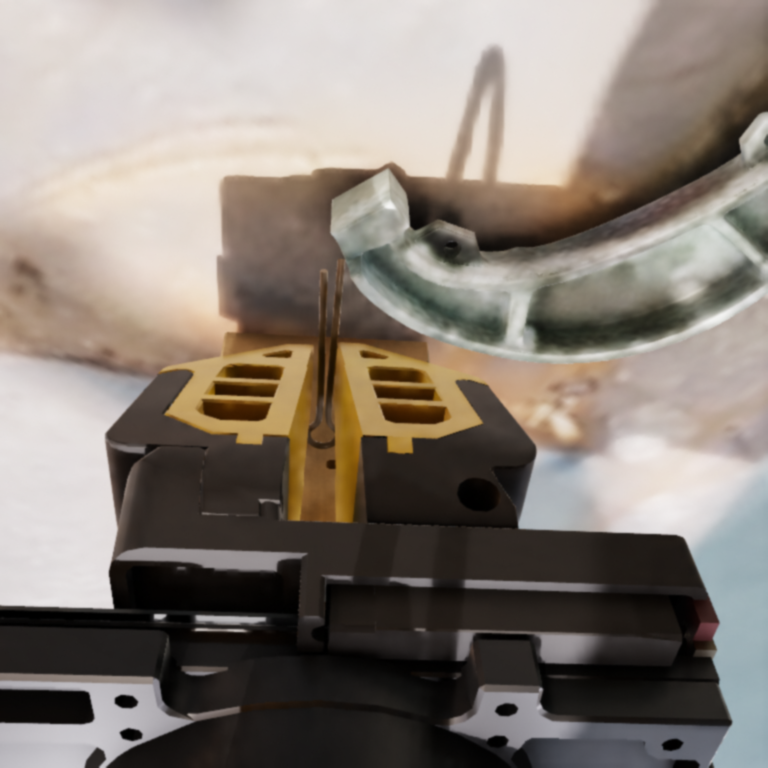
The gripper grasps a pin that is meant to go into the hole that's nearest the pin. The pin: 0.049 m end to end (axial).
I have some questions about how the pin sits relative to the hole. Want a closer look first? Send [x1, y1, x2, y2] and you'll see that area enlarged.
[230, 340, 410, 520]
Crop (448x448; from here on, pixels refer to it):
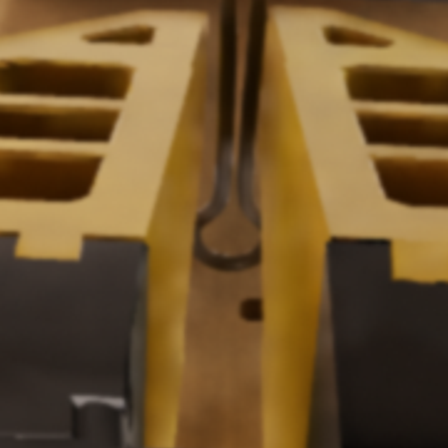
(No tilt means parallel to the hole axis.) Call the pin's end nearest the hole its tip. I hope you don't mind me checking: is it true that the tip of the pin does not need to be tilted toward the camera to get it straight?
Yes
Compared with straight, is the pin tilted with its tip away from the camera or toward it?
It's tilted with its tip toward the camera.
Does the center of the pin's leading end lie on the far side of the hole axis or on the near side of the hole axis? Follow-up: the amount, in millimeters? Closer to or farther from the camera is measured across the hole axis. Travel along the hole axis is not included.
Far side, 0.1 mm
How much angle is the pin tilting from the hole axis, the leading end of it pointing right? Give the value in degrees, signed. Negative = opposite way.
0
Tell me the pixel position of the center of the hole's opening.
x=291, y=310
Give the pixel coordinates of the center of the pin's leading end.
x=229, y=269
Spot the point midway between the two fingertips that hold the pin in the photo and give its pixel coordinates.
x=239, y=79
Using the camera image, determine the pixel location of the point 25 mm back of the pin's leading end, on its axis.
x=241, y=48
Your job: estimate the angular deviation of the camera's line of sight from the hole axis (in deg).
46 deg
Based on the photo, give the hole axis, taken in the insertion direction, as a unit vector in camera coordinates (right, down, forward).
[-0.08, 0.77, 0.63]
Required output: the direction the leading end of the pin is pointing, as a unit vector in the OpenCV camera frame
[-0.08, 0.79, 0.61]
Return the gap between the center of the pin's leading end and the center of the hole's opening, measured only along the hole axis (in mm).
4.6 mm
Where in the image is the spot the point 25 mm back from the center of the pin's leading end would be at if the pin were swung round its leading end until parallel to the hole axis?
x=240, y=52
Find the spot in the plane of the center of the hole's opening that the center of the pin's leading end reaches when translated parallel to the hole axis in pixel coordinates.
x=227, y=305
